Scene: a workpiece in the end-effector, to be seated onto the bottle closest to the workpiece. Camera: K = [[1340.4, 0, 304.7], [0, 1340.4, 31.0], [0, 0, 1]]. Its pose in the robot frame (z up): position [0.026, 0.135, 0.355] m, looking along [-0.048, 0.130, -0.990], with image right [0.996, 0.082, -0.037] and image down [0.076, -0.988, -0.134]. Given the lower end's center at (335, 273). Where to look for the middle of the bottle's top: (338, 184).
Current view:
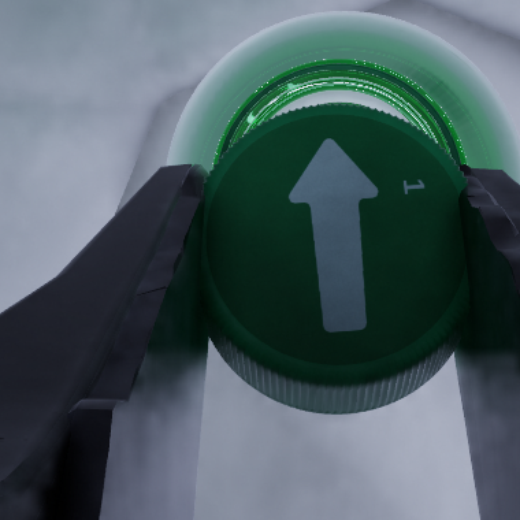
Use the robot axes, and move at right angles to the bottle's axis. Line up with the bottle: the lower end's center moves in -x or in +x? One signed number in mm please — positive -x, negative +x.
1
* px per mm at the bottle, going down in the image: 8.8

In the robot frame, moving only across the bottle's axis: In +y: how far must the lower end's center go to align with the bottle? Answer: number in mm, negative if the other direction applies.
10

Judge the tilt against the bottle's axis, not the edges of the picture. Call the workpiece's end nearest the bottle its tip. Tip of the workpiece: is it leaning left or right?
Left.
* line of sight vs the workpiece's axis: 18 degrees
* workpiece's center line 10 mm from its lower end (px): (336, 242)
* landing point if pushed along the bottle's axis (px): (336, 269)
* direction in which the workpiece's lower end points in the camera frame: [0.00, 0.47, 0.88]

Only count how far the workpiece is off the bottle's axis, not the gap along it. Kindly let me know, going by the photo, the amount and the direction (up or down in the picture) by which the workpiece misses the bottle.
Down, 10 mm

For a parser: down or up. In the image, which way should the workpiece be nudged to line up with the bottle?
up

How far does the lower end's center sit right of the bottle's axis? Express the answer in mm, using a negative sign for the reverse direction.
0

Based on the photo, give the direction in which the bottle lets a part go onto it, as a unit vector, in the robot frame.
[0.00, 0.00, -1.00]

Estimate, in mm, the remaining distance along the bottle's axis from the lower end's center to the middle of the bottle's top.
Hard to tell from nearly end-on: roughly 0 to 16 mm. A side view would help.

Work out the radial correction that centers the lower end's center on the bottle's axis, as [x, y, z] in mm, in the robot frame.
[-0.5, 9.5, 0.0]
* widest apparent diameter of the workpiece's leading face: 280 px
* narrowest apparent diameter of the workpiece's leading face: 269 px
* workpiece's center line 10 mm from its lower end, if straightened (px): (333, 277)

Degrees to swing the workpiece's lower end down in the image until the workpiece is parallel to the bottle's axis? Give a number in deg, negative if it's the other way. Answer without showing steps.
-20
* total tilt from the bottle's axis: 20 degrees
